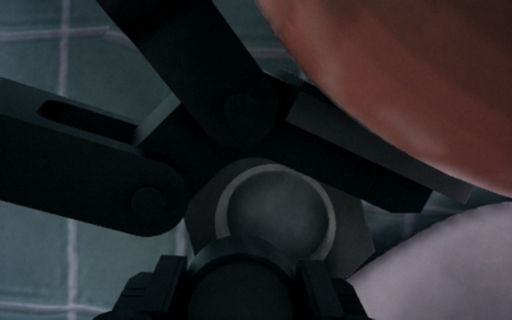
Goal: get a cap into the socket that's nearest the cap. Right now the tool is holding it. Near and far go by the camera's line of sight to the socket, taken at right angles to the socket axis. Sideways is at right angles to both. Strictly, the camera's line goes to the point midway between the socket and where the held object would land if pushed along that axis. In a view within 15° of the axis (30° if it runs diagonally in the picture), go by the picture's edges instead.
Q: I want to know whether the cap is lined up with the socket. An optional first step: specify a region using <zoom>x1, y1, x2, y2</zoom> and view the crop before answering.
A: <zoom>100, 50, 370, 320</zoom>
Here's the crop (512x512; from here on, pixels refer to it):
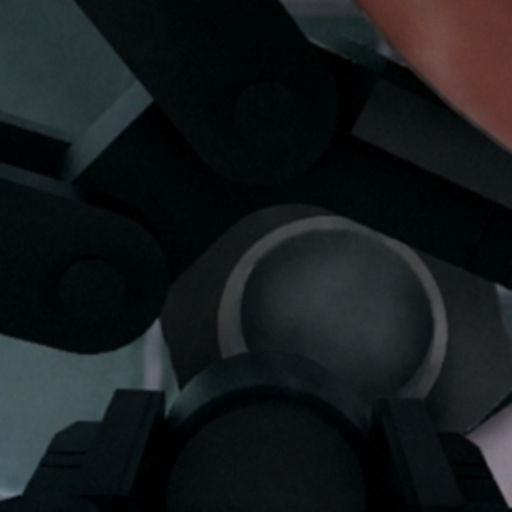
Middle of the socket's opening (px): (330, 330)
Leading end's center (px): (266, 449)
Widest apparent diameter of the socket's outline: 207 px
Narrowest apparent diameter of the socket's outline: 199 px
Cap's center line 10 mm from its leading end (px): (266, 479)
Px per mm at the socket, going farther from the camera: 6.4
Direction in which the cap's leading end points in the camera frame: [-0.03, -0.18, 0.98]
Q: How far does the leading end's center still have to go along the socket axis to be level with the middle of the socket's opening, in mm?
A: Hard to tell when looking along the axis: probably 4 to 22 mm. A look from the side would settle it.
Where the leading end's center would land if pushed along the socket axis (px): (276, 428)
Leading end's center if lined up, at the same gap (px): (324, 346)
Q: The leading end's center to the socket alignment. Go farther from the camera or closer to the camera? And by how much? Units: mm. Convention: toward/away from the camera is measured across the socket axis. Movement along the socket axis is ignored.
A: 17.7 mm closer
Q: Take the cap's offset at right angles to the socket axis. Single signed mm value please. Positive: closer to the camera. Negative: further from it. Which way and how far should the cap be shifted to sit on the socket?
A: 17.7
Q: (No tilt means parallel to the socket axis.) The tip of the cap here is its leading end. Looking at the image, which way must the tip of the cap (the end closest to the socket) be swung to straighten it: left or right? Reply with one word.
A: right
